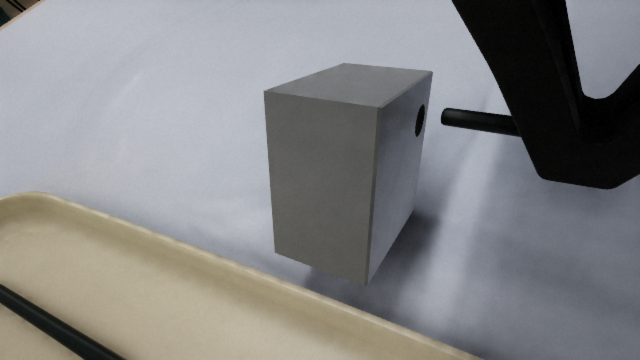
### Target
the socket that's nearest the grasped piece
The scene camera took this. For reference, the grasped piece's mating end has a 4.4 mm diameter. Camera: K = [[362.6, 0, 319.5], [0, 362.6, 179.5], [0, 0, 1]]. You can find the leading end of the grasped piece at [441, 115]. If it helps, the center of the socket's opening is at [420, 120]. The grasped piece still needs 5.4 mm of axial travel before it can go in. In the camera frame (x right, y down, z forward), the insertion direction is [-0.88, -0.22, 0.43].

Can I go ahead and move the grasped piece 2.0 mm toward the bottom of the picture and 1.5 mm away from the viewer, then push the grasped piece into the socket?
Yes. It's already straight, so go ahead.
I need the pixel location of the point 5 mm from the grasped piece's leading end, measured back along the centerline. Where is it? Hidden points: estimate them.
[463, 118]
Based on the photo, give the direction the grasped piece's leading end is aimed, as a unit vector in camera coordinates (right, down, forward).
[-0.87, -0.22, 0.44]
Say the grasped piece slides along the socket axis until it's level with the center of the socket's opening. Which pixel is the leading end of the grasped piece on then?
[420, 112]
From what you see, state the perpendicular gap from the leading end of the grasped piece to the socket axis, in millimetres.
2.5 mm
